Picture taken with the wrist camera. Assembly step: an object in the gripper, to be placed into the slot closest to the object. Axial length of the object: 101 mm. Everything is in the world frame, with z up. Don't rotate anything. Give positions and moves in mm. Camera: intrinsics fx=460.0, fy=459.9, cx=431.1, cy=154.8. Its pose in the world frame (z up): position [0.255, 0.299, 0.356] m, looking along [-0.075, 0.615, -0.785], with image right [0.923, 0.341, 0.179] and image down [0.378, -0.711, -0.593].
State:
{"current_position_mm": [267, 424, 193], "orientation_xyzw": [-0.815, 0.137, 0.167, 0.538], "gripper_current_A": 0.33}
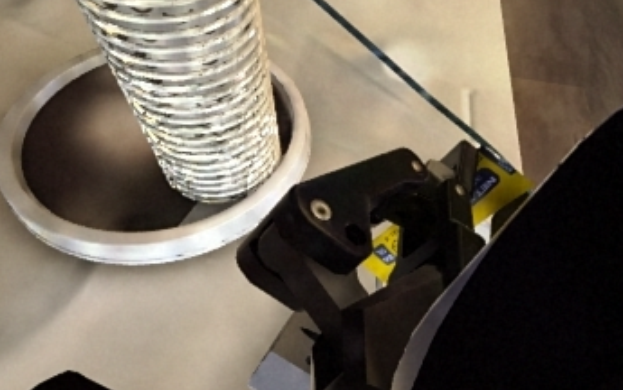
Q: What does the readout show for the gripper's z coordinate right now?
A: 193

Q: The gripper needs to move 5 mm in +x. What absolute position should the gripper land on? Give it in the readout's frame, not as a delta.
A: [272, 424, 193]
